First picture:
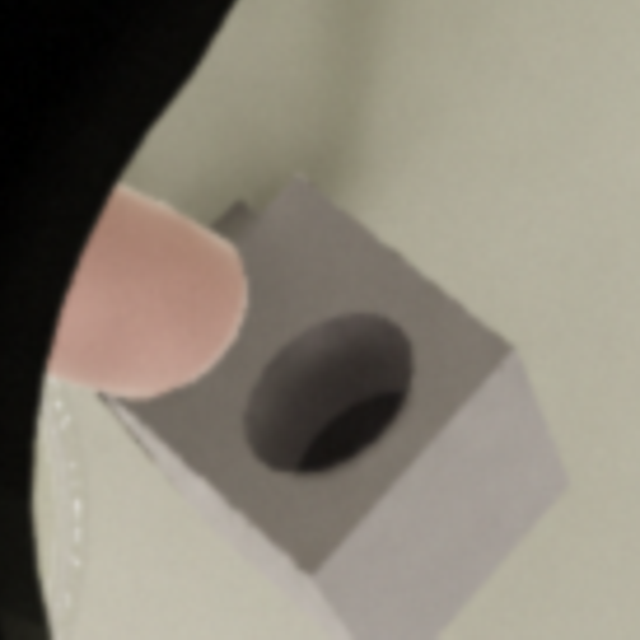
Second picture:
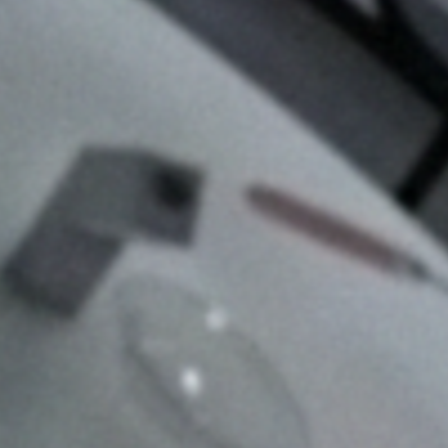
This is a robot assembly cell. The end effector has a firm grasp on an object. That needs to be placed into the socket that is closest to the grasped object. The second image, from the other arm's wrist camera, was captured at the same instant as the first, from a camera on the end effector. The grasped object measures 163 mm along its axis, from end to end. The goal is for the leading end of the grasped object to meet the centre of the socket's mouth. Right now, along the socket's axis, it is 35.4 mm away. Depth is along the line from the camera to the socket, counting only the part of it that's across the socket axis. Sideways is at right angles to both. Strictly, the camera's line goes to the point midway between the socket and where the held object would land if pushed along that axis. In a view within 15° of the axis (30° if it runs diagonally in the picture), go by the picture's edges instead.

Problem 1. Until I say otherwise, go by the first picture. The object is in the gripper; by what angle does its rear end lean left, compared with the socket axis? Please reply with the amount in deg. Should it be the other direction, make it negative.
19
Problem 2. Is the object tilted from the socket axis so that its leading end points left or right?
Right
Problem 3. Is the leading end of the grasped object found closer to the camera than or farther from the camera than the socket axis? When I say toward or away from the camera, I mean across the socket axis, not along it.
Closer
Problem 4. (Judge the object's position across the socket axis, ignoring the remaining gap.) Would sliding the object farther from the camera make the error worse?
No
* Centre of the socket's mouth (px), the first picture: [329, 392]
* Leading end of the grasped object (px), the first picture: [207, 332]
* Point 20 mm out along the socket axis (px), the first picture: [284, 316]
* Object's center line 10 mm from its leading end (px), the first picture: [135, 301]
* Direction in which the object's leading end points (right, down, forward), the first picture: [0.57, 0.36, 0.74]
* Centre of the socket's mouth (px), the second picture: [171, 189]
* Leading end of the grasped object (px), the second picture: [249, 194]
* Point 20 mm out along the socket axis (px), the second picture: [204, 192]
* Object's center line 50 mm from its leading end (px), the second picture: [369, 252]
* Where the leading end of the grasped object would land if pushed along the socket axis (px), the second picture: [188, 188]
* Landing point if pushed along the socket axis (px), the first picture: [295, 467]
